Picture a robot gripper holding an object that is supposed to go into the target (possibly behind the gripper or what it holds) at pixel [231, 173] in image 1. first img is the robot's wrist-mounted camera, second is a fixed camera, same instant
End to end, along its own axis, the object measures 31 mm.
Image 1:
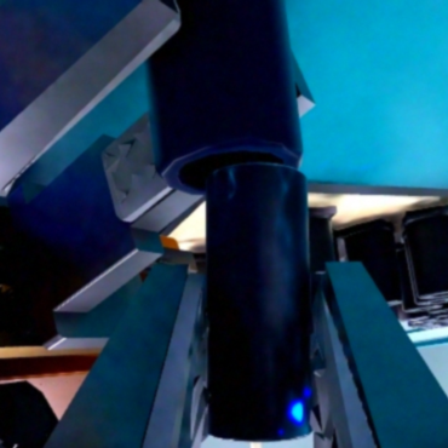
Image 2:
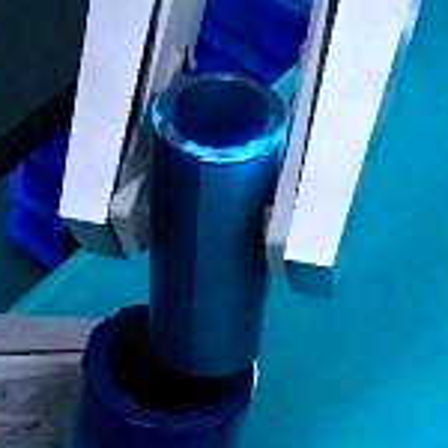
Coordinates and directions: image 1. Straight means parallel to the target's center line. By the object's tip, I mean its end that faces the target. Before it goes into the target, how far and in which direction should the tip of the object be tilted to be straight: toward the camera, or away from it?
2° away from the camera
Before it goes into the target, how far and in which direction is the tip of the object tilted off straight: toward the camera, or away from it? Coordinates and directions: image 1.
2° toward the camera
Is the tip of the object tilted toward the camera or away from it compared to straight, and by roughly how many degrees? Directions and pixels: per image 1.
Toward the camera, 2°
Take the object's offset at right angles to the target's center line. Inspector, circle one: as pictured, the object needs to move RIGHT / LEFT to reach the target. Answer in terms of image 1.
Left
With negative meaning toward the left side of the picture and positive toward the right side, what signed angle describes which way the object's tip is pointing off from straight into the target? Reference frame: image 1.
+6°
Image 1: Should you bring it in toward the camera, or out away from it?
Out away from it
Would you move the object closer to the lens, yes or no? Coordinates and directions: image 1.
No
